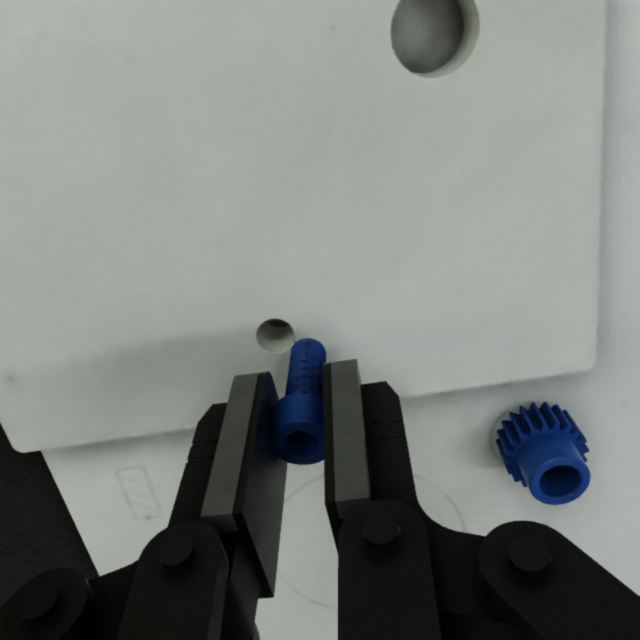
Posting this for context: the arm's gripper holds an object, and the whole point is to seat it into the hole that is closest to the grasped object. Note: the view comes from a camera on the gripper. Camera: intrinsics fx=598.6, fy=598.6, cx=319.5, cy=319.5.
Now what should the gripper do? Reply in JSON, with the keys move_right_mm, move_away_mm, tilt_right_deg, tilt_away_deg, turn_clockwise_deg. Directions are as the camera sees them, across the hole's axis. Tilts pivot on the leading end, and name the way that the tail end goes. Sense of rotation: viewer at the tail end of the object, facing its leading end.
{"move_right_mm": -8.1, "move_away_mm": -0.6, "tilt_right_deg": 0, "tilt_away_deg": -12, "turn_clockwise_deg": 0}

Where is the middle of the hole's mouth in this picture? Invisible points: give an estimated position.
x=275, y=336

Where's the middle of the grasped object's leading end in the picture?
x=308, y=351

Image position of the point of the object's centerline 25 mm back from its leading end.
x=303, y=433

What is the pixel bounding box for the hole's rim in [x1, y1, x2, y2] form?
[256, 319, 294, 353]

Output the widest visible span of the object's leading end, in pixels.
36 px

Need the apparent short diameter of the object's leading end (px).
27 px

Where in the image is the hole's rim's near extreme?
x=276, y=319

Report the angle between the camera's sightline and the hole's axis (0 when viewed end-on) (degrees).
28°

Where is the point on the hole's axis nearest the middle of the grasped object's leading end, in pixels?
x=273, y=346

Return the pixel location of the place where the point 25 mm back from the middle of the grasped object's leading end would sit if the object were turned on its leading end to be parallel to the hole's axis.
x=306, y=413

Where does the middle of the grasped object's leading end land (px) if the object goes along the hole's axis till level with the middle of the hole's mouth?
x=309, y=342
